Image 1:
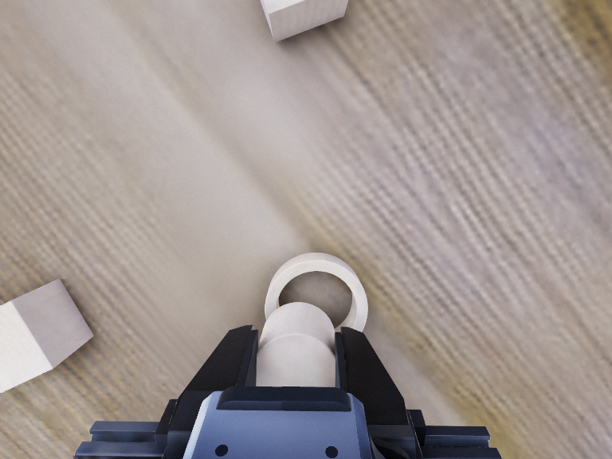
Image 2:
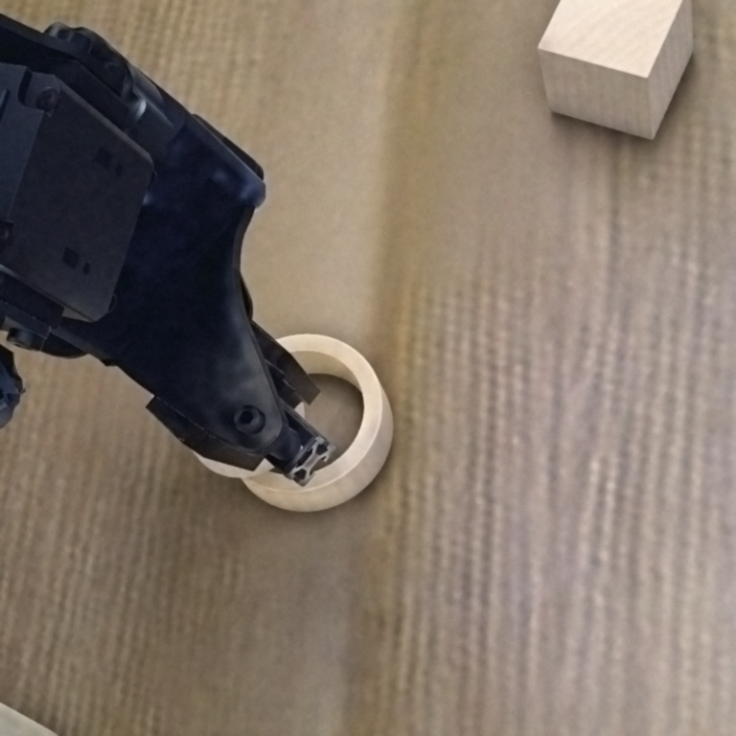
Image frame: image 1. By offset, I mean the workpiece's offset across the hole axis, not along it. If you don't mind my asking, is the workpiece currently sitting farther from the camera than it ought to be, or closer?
farther
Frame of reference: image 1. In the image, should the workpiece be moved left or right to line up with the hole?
Right
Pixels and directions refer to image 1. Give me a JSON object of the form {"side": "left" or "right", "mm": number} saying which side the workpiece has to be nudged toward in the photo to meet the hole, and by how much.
{"side": "right", "mm": 7.5}
